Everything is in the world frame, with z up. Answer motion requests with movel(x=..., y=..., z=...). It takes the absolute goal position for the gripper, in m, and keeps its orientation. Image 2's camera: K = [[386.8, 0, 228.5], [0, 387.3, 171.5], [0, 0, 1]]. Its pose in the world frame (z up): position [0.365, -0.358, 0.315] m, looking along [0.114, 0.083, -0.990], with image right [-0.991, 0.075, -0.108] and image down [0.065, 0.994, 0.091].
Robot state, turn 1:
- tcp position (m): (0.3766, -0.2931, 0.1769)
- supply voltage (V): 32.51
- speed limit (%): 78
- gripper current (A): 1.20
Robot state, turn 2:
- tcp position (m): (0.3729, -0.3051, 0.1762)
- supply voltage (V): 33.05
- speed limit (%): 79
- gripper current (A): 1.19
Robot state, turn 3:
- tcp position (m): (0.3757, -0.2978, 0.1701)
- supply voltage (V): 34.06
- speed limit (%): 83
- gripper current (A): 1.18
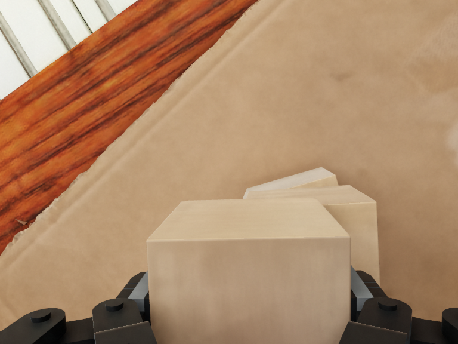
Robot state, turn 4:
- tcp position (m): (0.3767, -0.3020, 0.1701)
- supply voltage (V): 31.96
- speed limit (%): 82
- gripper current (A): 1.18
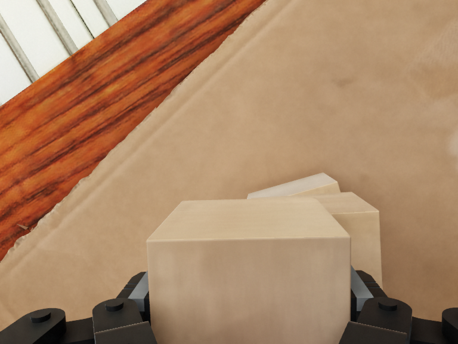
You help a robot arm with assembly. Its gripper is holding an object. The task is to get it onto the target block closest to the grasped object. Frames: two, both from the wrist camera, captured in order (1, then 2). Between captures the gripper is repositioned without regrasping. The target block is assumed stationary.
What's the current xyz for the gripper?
(0.3767, -0.3020, 0.1701)

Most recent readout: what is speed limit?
82%

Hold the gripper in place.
movel(x=0.3767, y=-0.3020, z=0.1701)

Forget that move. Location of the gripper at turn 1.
(0.3766, -0.2931, 0.1769)
